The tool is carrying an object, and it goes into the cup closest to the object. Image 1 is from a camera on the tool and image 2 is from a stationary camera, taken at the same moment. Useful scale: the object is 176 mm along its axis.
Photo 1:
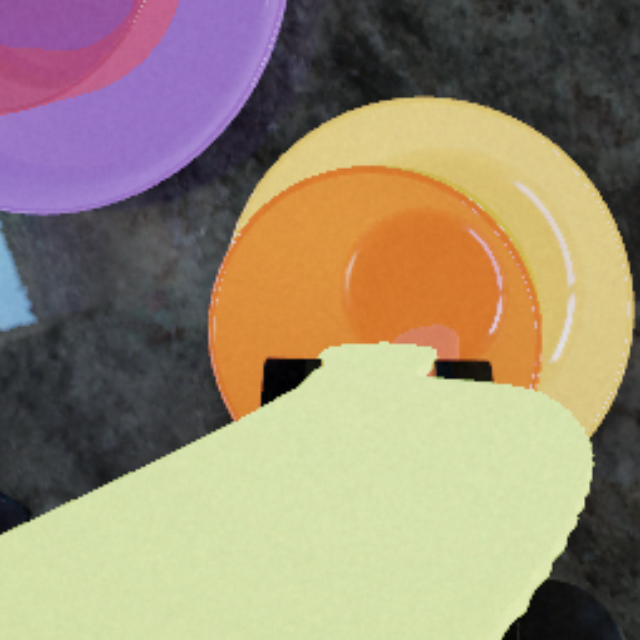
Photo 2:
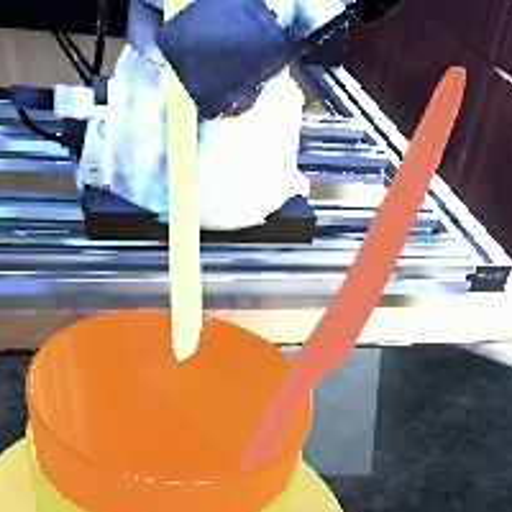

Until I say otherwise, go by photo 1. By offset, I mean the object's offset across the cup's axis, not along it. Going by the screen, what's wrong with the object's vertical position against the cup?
It's low
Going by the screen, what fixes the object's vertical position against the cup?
Bring it higher
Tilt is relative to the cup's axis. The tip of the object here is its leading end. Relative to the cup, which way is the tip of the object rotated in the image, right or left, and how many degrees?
Left, 10 degrees
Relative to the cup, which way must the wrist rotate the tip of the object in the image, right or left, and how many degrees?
Right, 10 degrees
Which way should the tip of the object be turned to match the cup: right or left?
Right
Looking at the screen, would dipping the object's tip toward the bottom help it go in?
No
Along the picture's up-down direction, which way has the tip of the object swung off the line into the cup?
Downward
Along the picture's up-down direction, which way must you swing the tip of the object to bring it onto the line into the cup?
Upward
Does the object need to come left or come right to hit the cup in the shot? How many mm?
Left, 5 mm
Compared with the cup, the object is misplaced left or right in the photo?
Right
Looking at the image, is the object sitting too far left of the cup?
No
